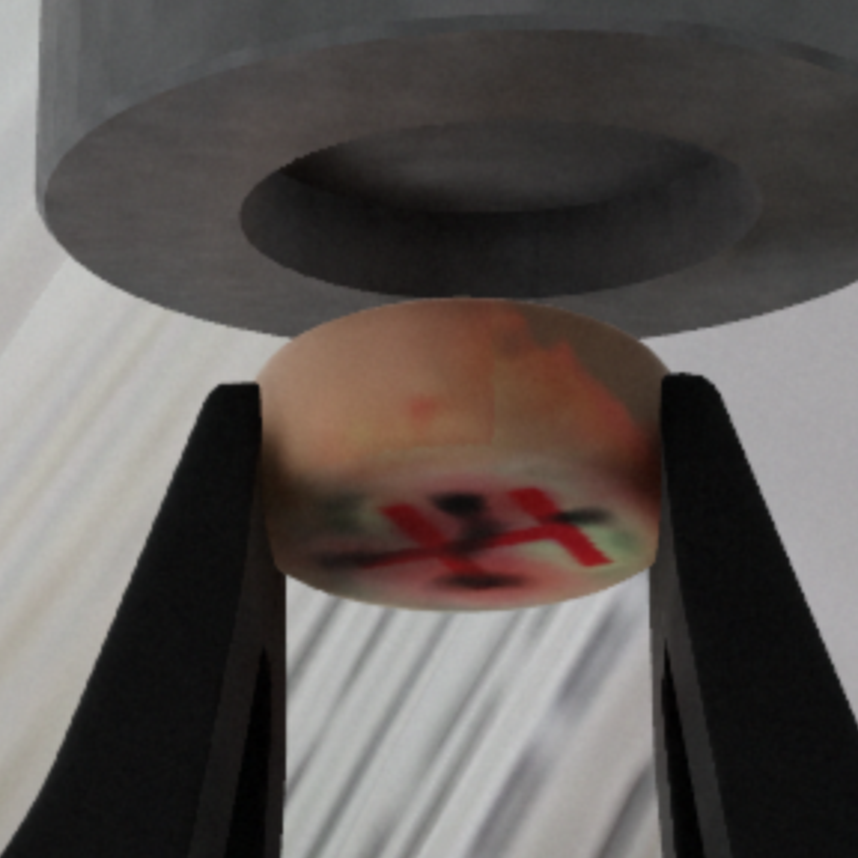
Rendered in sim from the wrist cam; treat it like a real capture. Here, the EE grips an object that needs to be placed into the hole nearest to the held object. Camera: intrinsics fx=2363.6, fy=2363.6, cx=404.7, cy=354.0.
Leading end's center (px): (462, 387)
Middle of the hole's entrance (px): (499, 219)
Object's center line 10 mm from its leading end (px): (464, 539)
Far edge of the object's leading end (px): (465, 475)
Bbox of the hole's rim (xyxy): [240, 120, 761, 300]
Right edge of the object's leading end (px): (678, 383)
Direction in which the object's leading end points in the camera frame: [0.00, -0.89, 0.45]
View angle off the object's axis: 64 degrees
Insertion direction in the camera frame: [-0.02, -0.96, 0.29]
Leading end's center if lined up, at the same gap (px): (503, 357)
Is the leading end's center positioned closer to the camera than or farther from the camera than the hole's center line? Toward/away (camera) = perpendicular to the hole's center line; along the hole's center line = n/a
Farther
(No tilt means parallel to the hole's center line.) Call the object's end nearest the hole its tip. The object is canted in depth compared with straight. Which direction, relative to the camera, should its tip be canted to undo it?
Toward the camera
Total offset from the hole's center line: 7 mm
